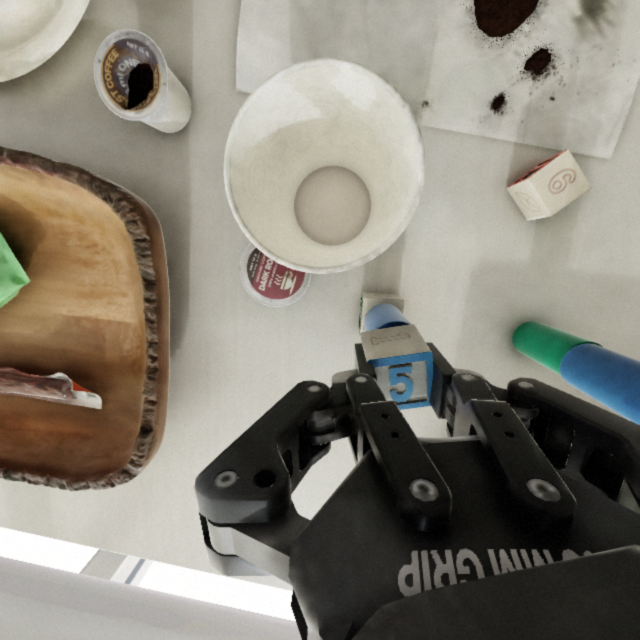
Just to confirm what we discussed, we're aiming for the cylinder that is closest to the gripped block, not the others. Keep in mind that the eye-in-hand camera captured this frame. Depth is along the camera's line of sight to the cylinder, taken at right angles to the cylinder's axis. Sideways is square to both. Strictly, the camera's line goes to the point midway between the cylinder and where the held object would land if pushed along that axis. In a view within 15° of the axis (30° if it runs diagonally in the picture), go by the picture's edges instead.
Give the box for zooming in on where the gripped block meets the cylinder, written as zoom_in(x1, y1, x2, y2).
zoom_in(330, 300, 470, 440)
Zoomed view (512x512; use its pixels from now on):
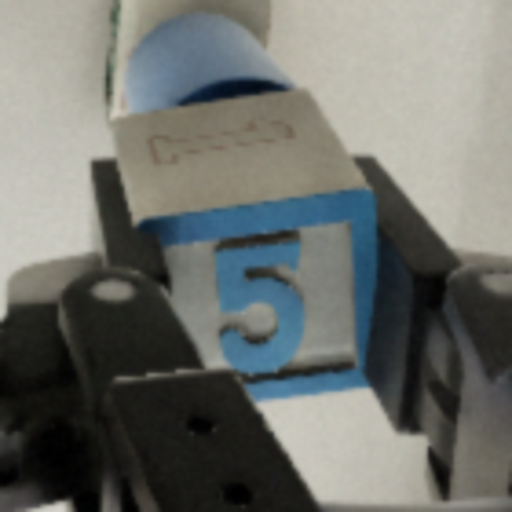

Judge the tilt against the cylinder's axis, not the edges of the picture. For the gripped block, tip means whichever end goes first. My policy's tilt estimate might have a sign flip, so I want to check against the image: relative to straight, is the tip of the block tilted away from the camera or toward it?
The tip is tilted toward the camera.

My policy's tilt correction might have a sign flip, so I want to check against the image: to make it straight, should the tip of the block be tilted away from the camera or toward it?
The tip should be tilted away from the camera.

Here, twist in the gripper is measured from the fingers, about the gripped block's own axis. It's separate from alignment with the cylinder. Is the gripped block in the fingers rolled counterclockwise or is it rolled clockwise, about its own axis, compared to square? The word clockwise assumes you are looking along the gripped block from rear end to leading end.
Counterclockwise
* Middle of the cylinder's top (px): [242, 171]
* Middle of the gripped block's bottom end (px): [218, 191]
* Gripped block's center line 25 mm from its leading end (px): [253, 283]
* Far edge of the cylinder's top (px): [281, 253]
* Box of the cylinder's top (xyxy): [147, 78, 339, 258]
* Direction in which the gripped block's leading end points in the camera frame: [0.02, -0.38, 0.92]
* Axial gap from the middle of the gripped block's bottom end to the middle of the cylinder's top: 5 mm
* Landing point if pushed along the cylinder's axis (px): [213, 181]
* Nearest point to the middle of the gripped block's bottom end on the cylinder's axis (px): [248, 181]
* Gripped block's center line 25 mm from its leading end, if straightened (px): [244, 251]
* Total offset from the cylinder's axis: 5 mm
